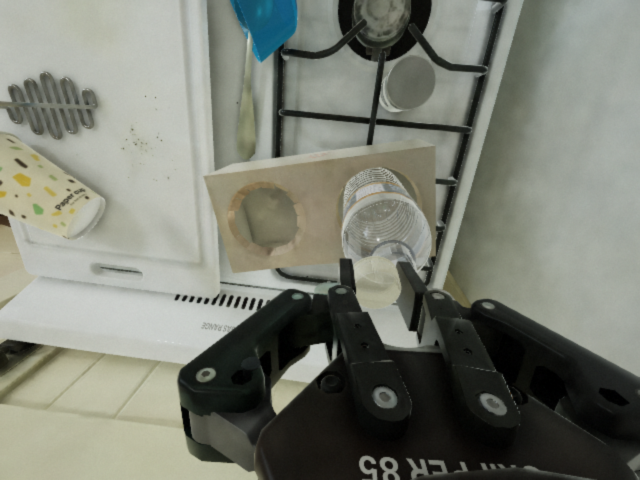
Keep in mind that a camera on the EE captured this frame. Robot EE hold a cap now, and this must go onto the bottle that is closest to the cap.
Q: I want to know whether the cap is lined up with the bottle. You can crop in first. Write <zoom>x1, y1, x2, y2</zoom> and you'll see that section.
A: <zoom>310, 210, 440, 340</zoom>
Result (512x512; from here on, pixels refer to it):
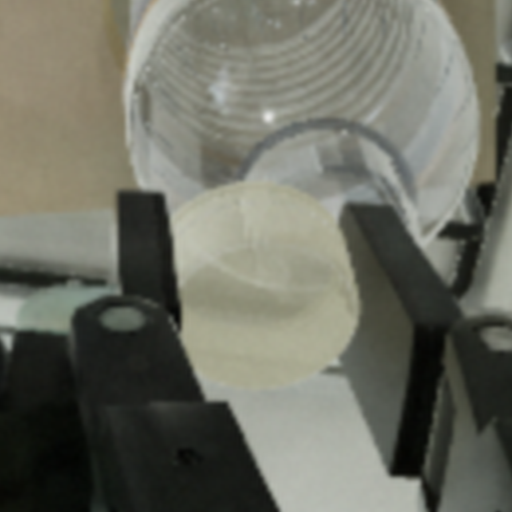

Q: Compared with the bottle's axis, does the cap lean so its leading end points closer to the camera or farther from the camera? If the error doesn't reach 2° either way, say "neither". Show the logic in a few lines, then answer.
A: Leading end at [249, 261]
10 mm back along its center line: [257, 305]
If it were straight, that would be at [254, 297]
The difference has a component of 8.7 px farther from the camera
At about 6.34 px/mm, that's 8.7 / 6.34 = 1.4 mm
Its rear end leans asin(1.4 / 10) = 8° that way, so its leading end points closer to the camera
So: closer

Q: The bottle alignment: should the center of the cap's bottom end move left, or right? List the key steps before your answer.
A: Leading end at [249, 261], bottle at [331, 237]
Gap along the axis ≈ 3.7 mm
Pushed straight on, it lands at [247, 248]
Its miss has a component of 85.0 px left
Scale that way ≈ 6.92 px/mm
Offset = 85.0 / 6.92 = 12.3 mm
So: right

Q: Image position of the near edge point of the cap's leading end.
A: [230, 183]

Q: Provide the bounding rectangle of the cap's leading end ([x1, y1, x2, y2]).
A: [153, 181, 345, 335]

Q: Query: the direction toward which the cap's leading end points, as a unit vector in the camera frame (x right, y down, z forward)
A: [0.04, -0.49, 0.87]

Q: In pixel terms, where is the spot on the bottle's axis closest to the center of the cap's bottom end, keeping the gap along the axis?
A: [335, 249]

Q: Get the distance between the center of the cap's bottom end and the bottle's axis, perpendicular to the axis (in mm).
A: 12.3 mm
